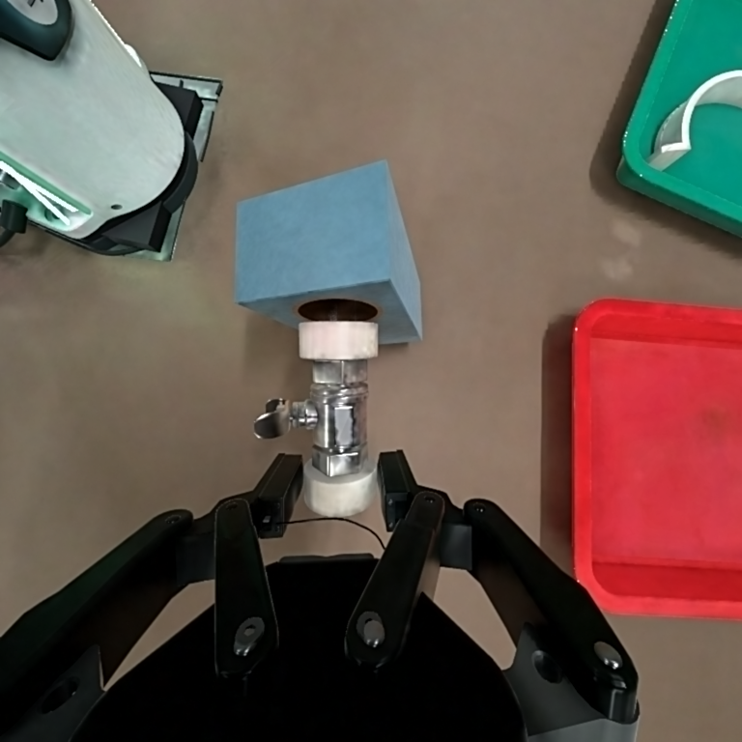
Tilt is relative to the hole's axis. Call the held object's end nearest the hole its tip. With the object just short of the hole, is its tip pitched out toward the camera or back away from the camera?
Out toward the camera
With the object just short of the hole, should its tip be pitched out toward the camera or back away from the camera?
Back away from the camera
